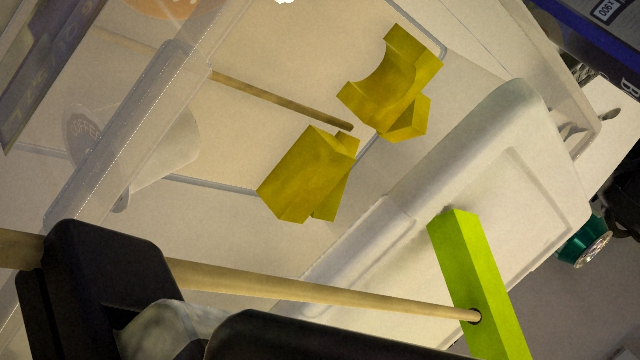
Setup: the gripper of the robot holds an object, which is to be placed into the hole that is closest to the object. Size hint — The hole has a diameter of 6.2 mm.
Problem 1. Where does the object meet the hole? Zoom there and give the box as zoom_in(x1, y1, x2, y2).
zoom_in(430, 260, 530, 360)
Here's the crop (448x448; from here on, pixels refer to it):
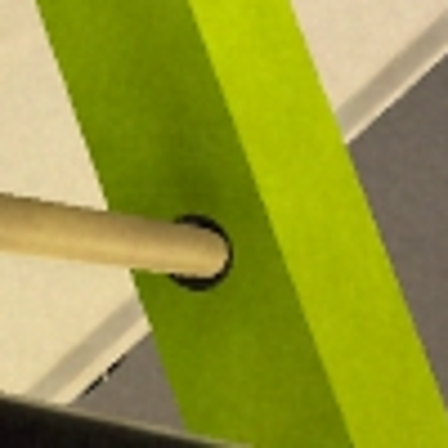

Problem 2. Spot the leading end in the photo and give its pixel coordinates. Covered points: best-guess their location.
[210, 253]

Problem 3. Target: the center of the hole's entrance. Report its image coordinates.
[195, 252]

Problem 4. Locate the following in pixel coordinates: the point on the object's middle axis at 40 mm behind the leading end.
[37, 228]

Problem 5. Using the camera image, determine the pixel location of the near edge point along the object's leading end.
[231, 249]

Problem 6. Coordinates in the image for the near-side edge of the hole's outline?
[227, 247]

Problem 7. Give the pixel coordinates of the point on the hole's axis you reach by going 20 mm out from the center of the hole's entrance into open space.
[120, 263]

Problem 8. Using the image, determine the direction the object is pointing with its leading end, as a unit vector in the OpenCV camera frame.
[0.56, 0.23, 0.80]

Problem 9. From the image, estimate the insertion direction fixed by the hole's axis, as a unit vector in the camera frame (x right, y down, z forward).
[0.54, 0.13, 0.83]

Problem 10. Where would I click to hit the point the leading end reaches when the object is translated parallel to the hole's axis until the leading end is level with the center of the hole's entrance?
[219, 251]

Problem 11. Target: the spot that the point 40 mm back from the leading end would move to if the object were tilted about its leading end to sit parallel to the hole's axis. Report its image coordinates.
[49, 277]

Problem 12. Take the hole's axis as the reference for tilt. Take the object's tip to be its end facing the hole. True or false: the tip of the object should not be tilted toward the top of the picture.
False

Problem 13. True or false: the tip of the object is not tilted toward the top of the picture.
True

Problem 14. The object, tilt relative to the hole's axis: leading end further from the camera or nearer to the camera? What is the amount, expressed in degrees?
Nearer, 0.4°

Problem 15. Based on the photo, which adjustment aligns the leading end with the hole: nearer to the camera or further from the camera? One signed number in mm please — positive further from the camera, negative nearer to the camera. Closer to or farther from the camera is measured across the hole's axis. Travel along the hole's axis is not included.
2.4

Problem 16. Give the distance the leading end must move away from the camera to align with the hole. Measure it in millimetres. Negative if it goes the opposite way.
2.4
